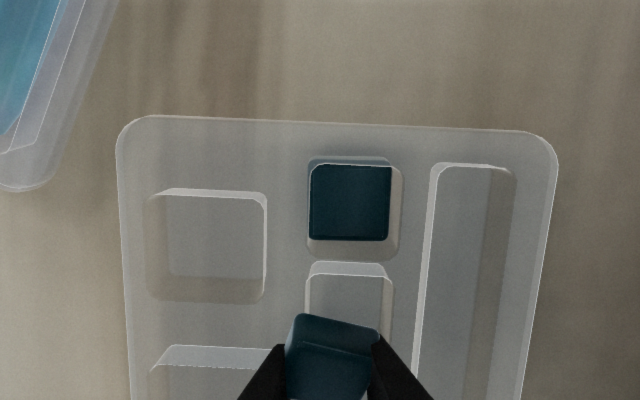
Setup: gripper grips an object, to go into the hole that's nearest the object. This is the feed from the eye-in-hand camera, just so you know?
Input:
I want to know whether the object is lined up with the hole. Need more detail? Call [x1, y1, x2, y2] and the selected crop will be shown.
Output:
[210, 160, 450, 400]
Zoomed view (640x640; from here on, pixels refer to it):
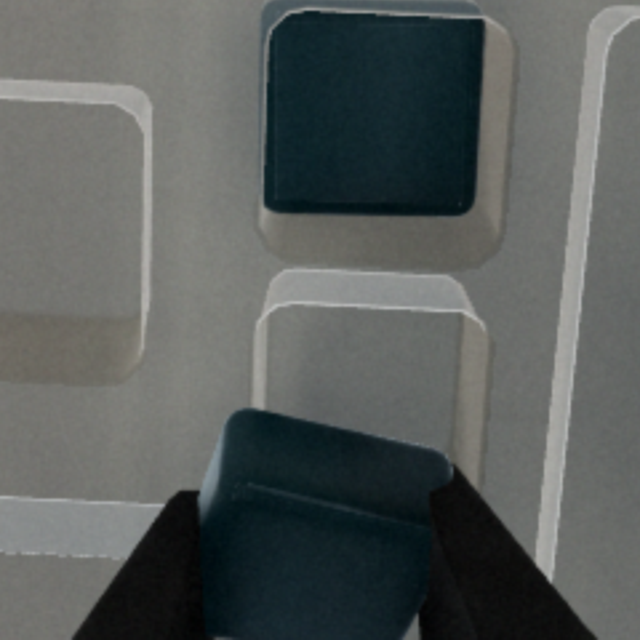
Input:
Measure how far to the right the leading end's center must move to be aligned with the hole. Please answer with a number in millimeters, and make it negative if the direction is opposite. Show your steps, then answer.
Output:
Leading end at [313, 493], hole at [367, 423]
Gap along the axis ≈ 6.3 mm
Pushed straight in, it lands at [313, 458]
Its miss has a component of 55.4 px to the left
Scale that way ≈ 10.53 px/mm
Offset = 55.4 / 10.53 = 5.3 mm
=> 5.3
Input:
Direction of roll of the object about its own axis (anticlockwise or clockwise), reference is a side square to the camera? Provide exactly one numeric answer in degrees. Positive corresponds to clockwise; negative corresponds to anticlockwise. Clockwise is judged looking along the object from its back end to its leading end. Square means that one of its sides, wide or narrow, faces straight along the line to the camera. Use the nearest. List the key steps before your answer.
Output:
Across its leading end, its midline runs from [204, 470] to [419, 516]
Square to the camera, that would run from [201, 490] to [425, 497]
So it's rolled about 15° clockwise
=> 15
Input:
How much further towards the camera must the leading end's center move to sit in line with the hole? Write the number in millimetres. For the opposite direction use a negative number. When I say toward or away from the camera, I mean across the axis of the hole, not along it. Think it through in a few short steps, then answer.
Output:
Leading end at [313, 493], hole at [367, 423]
Gap along the axis ≈ 6.3 mm
Pushed straight in, it lands at [313, 458]
Its miss has a component of 33.3 px further from the camera
Scale that way ≈ 9.56 px/mm
Offset = 33.3 / 9.56 = 3.5 mm
=> 3.5
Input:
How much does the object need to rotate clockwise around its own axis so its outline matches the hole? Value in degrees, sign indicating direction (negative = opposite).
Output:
-13
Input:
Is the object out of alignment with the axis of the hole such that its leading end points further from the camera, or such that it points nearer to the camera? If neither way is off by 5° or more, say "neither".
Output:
Nearer
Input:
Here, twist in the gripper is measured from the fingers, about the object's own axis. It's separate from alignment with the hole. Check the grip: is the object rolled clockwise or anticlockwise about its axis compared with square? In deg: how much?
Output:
Clockwise, 17°
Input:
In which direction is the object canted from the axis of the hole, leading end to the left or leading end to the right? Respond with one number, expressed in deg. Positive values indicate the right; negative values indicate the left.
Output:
2
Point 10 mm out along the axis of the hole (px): [372, 479]
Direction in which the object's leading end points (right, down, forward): [0.03, -0.53, 0.85]
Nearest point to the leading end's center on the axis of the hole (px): [370, 457]
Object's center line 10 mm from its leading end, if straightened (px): [312, 559]
